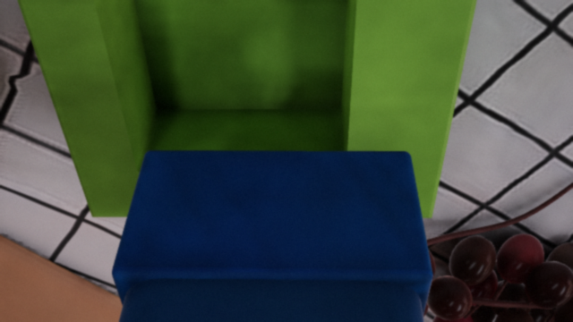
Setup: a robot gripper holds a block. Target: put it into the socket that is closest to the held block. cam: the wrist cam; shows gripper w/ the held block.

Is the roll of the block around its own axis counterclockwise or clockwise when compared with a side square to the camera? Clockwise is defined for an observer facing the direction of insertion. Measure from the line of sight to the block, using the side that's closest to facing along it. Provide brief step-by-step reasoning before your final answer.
Across its leading end, its midline runs from (164, 233) to (396, 235)
Square to the camera, that would run from (163, 230) to (396, 238)
So it's rolled about 3° counterclockwise
Final answer: counterclockwise
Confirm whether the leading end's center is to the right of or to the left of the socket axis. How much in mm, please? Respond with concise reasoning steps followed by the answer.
Leading end at (280, 234), socket at (233, 88)
Gap along the axis ≈ 29.1 mm
Pushed straight in, it lands at (282, 162)
Its miss has a component of 55.6 px right
Scale that way ≈ 3.42 px/mm
Offset = 55.6 / 3.42 = 16.3 mm
Final answer: 16.3 mm right
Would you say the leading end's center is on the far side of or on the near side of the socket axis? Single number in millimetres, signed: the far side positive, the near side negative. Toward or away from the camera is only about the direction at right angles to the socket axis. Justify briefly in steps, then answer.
Leading end at (280, 234), socket at (233, 88)
Gap along the axis ≈ 29.1 mm
Pushed straight in, it lands at (282, 162)
Its miss has a component of 68.7 px to the far side
Scale that way ≈ 2.63 px/mm
Offset = 68.7 / 2.63 = 26.1 mm
Final answer: 26.1
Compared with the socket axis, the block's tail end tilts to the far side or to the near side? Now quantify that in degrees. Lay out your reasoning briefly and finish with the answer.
Leading end at (280, 234)
20 mm back along its center line: (277, 296)
If it were straight, that would be at (277, 295)
The difference has a component of 0.4 px to the far side
At about 2.37 px/mm, that's 0.4 / 2.37 = 0.2 mm
Its tail end leans asin(0.2 / 20) = 1° that way, so its leading end points to the near side
Final answer: 1 degree to the far side
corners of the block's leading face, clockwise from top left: (144, 147), (411, 148), (385, 302), (179, 300)
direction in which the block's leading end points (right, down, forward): [0.02, -0.68, 0.73]
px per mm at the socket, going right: 3.6
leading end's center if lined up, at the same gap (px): (222, 159)
